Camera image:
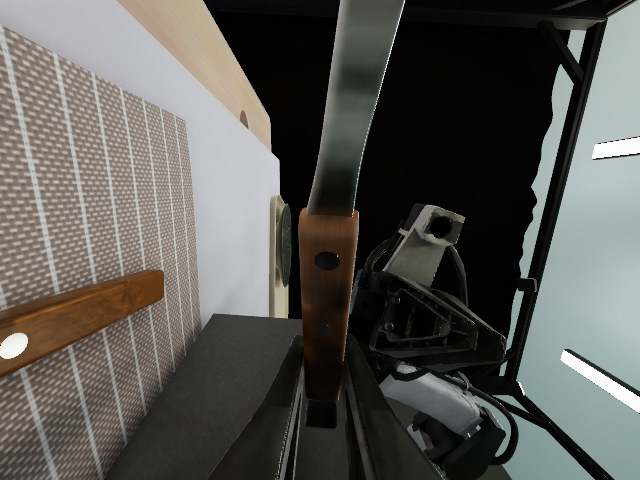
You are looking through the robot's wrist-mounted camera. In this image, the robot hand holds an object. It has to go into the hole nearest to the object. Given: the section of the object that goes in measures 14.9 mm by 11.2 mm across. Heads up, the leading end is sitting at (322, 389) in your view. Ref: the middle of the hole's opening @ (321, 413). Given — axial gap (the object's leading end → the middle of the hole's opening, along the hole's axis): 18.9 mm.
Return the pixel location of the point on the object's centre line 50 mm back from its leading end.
(326, 331)
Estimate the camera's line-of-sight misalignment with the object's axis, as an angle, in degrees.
18.5°
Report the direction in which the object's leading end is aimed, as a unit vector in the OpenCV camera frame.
[-0.02, 0.78, 0.62]
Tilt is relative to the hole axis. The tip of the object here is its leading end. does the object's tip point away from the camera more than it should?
yes
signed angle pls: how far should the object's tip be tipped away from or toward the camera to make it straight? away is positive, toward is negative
-12.4°
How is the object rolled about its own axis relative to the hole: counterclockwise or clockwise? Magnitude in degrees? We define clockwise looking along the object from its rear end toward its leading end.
clockwise, 2.4°
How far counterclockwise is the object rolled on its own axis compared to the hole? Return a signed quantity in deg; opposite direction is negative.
-2.4
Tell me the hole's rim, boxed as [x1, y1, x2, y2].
[304, 399, 336, 429]
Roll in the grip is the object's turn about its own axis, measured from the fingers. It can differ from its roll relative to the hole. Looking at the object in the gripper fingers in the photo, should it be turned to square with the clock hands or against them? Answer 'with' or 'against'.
against
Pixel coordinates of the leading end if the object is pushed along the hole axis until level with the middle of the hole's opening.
(321, 412)
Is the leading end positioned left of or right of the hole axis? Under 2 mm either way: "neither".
neither
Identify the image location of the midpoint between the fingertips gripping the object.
(323, 343)
